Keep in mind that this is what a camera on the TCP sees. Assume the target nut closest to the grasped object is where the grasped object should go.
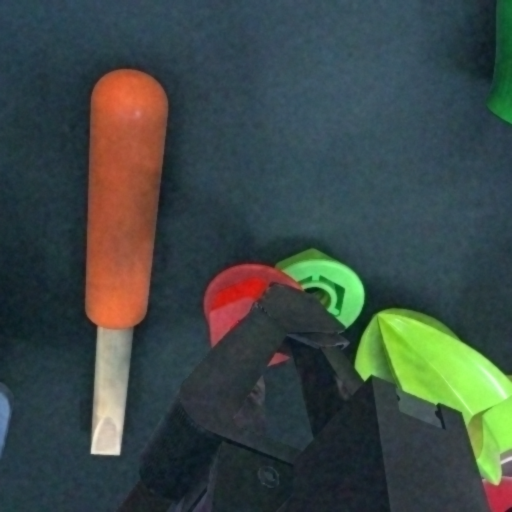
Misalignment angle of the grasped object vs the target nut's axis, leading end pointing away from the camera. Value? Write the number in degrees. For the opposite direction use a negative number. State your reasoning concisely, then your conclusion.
Leading end at (258, 310)
10 mm back along its center line: (251, 329)
If it were straight, that would be at (260, 332)
The difference has a component of 2.9 px toward the camera
At about 2.51 px/mm, that's 2.9 / 2.51 = 1.2 mm
Its rear end leans asin(1.2 / 10) = 7° that way, so its leading end points away from the camera
Answer: 7

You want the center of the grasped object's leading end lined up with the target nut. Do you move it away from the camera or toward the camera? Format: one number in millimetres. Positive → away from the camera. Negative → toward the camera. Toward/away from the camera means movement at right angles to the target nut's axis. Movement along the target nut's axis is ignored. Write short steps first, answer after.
Leading end at (258, 310), target nut at (312, 304)
Gap along the axis ≈ 7.9 mm
Pushed straight on, it lands at (256, 294)
Its miss has a component of 18.4 px toward the camera
Scale that way ≈ 2.36 px/mm
Offset = 18.4 / 2.36 = 7.8 mm
Answer: 7.8

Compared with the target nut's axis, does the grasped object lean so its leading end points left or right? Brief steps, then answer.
Leading end at (258, 310)
10 mm back along its center line: (251, 329)
If it were straight, that would be at (260, 332)
The difference has a component of 8.4 px left
At about 3.36 px/mm, that's 8.4 / 3.36 = 2.5 mm
Its rear end leans asin(2.5 / 10) = 14° that way, so its leading end points right
Answer: Right
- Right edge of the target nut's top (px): (365, 296)
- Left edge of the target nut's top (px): (260, 312)
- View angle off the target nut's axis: 41°
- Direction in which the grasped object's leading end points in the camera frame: [0.21, -0.50, 0.84]
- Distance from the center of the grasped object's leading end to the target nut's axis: 19.2 mm
